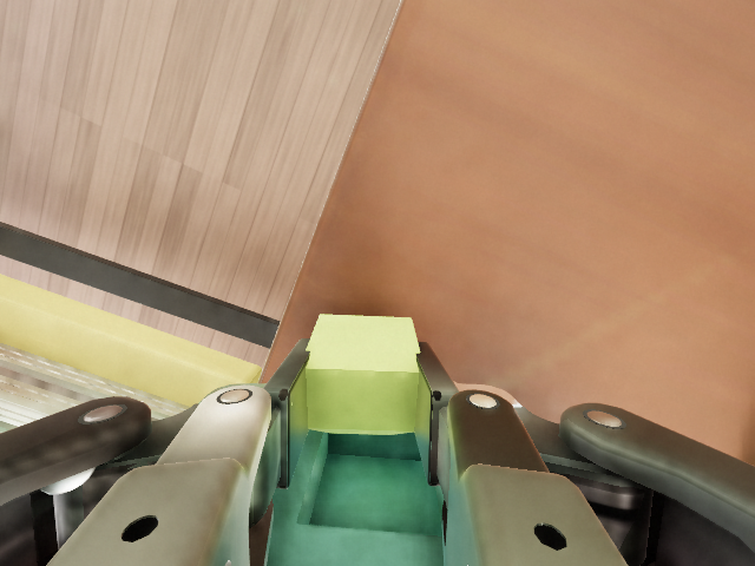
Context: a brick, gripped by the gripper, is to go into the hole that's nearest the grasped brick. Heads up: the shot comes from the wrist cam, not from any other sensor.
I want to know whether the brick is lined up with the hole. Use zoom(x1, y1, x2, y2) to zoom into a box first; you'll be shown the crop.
zoom(230, 226, 570, 566)
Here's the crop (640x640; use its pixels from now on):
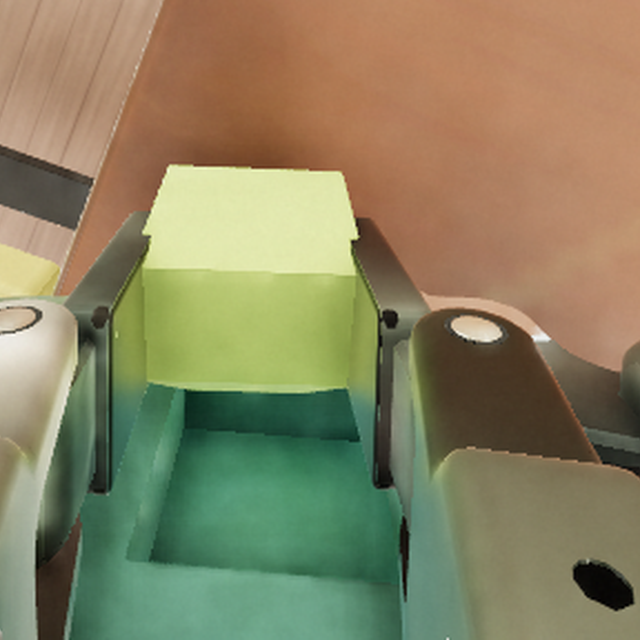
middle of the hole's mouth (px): [281, 450]
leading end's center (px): [248, 333]
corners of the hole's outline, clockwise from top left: [184, 360], [387, 375], [428, 586], [123, 560]
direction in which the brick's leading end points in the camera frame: [-0.05, 0.94, 0.33]
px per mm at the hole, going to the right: 6.9
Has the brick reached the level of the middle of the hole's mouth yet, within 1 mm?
no
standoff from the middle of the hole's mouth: 6.5 mm
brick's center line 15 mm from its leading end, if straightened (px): [252, 254]
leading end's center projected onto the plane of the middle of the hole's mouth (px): [247, 365]
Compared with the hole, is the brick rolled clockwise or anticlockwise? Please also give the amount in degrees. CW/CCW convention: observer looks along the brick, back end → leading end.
anticlockwise, 3°
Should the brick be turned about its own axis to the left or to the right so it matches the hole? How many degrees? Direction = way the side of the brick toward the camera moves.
left, 3°
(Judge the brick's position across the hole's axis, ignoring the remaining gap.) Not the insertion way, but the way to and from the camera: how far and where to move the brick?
17.9 mm closer to the camera
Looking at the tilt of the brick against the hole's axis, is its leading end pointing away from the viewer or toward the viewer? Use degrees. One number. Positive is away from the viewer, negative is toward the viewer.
5
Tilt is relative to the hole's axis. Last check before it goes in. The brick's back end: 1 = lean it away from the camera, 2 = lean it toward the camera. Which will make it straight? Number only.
1
